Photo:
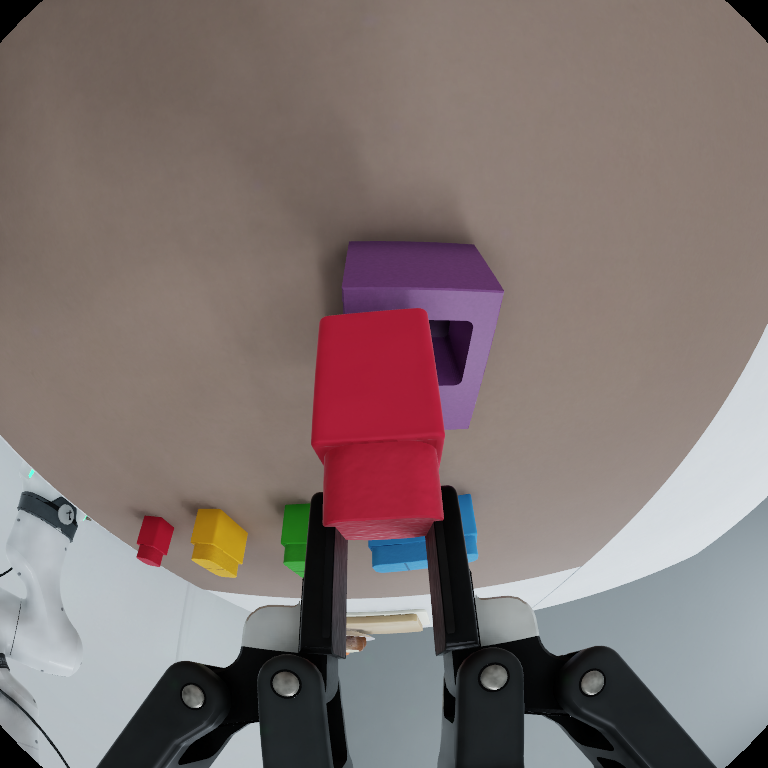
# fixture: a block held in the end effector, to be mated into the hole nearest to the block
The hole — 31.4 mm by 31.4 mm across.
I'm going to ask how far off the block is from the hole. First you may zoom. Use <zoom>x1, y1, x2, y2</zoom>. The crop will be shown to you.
<zoom>230, 200, 690, 660</zoom>
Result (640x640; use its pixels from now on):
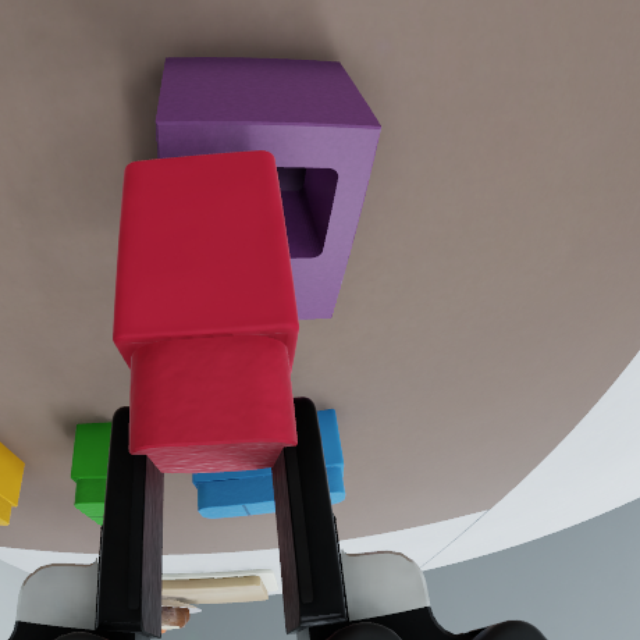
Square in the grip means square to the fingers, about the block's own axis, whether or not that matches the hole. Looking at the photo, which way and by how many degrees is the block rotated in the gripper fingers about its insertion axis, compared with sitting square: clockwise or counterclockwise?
counterclockwise, 3°
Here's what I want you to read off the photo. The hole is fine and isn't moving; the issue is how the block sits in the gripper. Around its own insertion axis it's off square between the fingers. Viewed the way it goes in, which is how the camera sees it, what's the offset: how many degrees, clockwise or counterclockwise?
3 degrees counterclockwise
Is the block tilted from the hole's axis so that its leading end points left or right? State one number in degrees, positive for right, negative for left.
1
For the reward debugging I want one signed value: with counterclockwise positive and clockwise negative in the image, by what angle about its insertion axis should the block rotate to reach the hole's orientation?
-6°
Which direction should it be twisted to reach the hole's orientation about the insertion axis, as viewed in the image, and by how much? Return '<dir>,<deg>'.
clockwise,6
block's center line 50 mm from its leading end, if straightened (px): [209, 408]
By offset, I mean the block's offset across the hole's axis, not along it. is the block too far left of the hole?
yes
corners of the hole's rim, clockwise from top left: [216, 166], [340, 168], [321, 258], [214, 259]
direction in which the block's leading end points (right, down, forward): [-0.04, -0.82, 0.57]
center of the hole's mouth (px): [273, 216]
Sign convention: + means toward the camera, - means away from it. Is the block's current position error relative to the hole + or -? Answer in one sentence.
The error is +.
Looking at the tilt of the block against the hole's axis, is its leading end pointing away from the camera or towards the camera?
towards
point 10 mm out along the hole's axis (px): [278, 241]
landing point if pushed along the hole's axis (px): [203, 166]
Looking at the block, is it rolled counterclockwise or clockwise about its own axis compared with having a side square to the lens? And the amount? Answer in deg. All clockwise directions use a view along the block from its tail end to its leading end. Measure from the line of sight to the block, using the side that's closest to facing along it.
counterclockwise, 4 degrees
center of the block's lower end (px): [204, 204]
